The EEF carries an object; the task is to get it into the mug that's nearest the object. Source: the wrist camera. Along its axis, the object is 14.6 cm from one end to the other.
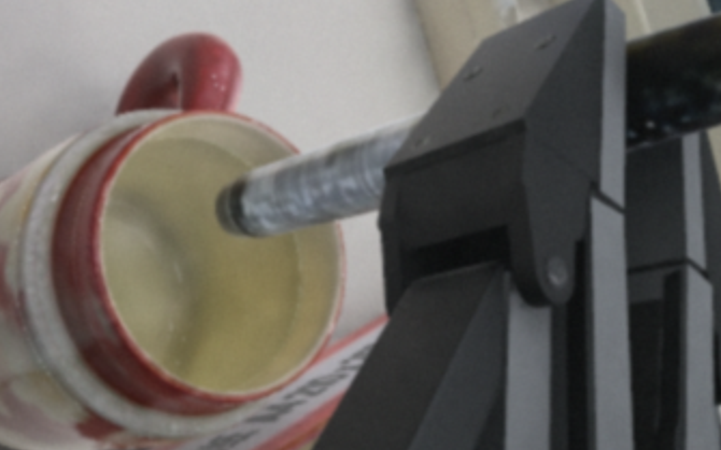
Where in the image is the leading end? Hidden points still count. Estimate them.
(238, 210)

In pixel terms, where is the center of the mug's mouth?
(237, 248)

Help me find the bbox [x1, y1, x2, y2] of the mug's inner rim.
[102, 117, 341, 392]

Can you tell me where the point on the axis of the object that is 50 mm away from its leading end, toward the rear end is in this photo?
(359, 175)

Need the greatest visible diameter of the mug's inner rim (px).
278 px

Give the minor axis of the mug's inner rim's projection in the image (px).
233 px

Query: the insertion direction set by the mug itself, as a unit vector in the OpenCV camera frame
[-0.78, 0.31, 0.55]

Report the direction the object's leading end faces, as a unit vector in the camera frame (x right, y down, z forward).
[-0.74, 0.23, 0.63]

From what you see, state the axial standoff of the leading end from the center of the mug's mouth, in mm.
4 mm

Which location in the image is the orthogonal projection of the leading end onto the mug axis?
(247, 244)

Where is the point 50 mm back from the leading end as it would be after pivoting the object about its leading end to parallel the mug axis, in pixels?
(369, 156)

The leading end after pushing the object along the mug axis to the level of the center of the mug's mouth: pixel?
(229, 214)

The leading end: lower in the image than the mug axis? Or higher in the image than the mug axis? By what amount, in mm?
higher, 9 mm

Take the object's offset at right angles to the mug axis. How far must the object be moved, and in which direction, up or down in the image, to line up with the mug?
9 mm down

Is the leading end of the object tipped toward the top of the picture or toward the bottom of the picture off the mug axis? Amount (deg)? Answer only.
up, 4°

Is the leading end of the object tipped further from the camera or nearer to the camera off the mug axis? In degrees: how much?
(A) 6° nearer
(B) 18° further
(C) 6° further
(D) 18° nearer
C

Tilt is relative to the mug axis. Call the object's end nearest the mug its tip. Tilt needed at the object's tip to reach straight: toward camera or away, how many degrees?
Toward, 6°
